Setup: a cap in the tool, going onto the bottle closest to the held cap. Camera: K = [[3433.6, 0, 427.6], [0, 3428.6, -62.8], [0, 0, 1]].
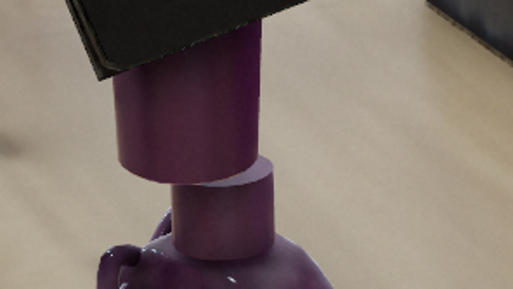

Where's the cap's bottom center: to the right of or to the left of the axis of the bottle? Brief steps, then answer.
Bottom at (188, 160), bottle at (221, 168)
Gap along the axis ≈ 4.1 mm
Pushed straight on, it lands at (189, 196)
Its miss has a component of 33.0 px to the left
Scale that way ≈ 9.12 px/mm
Offset = 33.0 / 9.12 = 3.6 mm
So: left
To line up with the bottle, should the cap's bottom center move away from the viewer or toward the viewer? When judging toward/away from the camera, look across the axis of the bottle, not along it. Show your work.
Bottom at (188, 160), bottle at (221, 168)
Gap along the axis ≈ 4.1 mm
Pushed straight on, it lands at (189, 196)
Its miss has a component of 27.3 px toward the viewer
Scale that way ≈ 3.22 px/mm
Offset = 27.3 / 3.22 = 8.5 mm
So: away
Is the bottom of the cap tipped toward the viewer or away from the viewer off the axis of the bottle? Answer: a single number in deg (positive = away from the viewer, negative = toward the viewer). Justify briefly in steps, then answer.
If it were straight, the cap would be seen about 70° from end-on
It's seen about 69° from end-on
Its top leans 70 - 69 = 1° toward the viewer, so its bottom points away from the viewer
So: 1
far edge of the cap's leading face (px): (187, 135)
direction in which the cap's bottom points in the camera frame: [-0.01, 0.95, 0.31]
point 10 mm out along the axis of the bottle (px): (218, 83)
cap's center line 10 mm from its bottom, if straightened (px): (185, 73)
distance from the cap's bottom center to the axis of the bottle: 9.2 mm
